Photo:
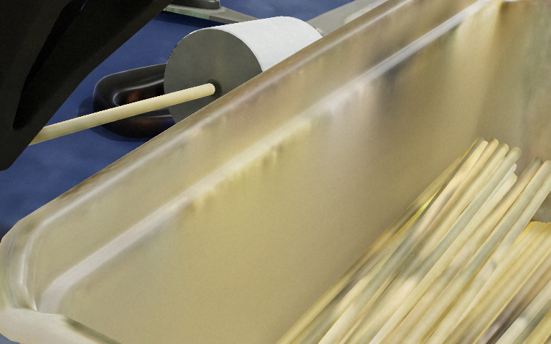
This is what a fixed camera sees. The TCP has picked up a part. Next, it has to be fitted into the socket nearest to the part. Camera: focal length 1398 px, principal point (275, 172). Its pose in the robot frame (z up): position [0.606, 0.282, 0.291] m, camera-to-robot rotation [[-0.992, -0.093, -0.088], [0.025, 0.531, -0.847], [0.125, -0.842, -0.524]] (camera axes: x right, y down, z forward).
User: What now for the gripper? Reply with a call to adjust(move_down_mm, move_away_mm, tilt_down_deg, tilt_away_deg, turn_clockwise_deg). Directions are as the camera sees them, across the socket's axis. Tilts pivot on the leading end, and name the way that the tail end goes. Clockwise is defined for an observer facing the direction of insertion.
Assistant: adjust(0.2, 0.3, -2, -2, 0)
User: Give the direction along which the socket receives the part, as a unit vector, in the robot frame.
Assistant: [-0.54, -0.80, -0.25]
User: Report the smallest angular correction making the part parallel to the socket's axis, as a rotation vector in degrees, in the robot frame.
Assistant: [2, -1, 0]
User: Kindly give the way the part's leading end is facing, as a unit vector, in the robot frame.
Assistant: [-0.55, -0.81, -0.21]
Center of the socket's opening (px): (213, 88)
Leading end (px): (210, 89)
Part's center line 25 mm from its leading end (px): (166, 101)
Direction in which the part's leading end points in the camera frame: [0.50, -0.20, 0.84]
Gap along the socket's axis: 2.6 mm
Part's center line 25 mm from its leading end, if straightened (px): (168, 98)
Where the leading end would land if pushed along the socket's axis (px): (214, 88)
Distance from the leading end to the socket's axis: 0.3 mm
